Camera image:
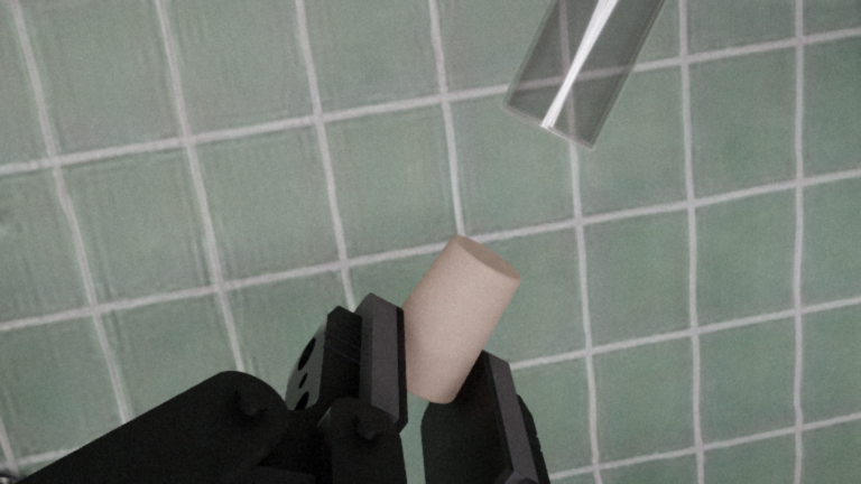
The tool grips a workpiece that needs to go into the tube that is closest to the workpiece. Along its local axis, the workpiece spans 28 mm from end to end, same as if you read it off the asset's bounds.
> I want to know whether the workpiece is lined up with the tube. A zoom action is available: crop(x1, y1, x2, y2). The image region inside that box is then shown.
crop(260, 20, 660, 420)
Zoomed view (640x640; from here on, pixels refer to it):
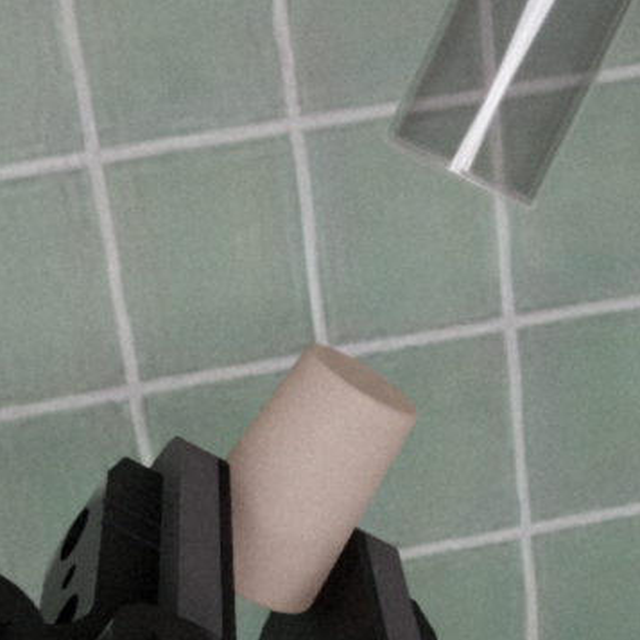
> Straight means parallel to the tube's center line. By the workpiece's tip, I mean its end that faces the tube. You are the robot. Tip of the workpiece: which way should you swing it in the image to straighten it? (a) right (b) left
b
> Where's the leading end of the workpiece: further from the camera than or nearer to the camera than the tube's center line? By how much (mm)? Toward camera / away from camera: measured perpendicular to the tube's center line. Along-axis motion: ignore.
Can't tell exactly from this view: somewhere between 11.0 mm nearer and 12.0 mm further. I'd look again from closer, or from another side.
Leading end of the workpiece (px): (364, 378)
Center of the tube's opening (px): (456, 175)
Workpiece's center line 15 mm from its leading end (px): (297, 481)
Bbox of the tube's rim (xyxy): [389, 144, 522, 207]
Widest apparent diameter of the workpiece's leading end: 132 px
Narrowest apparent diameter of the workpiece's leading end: 26 px
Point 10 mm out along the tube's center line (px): (419, 253)
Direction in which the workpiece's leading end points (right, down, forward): [0.52, -0.83, -0.21]
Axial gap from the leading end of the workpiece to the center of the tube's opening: 25.5 mm
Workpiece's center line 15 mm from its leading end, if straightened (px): (310, 489)
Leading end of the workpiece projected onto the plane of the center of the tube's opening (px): (460, 179)
